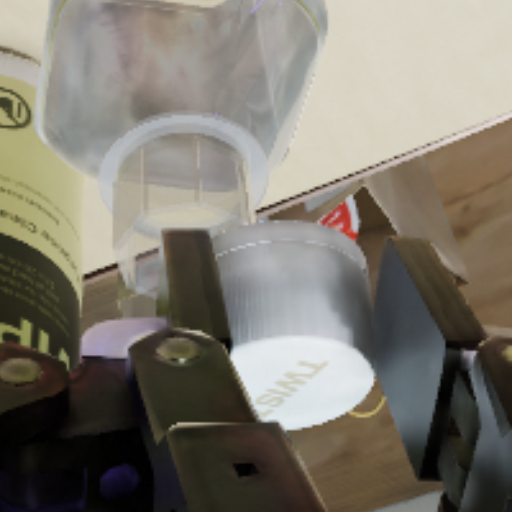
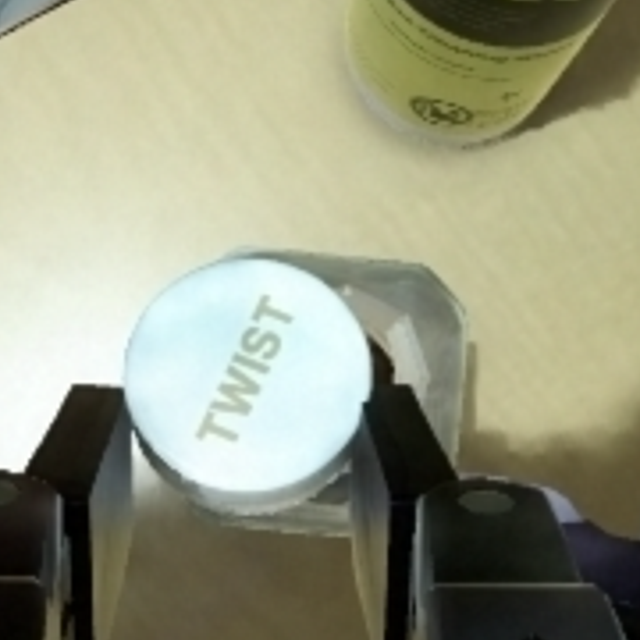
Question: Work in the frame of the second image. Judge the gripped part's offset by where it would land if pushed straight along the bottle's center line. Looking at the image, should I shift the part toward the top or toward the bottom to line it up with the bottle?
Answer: Shift it toward the top of the image.
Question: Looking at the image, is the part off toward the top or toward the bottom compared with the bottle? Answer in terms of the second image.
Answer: It's off toward the bottom of the image.
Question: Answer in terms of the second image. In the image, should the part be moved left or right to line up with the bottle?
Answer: Right
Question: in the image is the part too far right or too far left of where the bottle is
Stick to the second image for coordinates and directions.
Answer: too far left
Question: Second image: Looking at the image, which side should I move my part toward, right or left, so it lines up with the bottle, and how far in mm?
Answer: Right, 13.7 mm
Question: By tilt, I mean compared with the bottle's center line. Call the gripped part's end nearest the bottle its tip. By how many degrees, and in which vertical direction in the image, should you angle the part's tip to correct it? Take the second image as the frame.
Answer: 7° up
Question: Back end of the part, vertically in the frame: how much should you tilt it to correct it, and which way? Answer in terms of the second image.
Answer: 7°, down
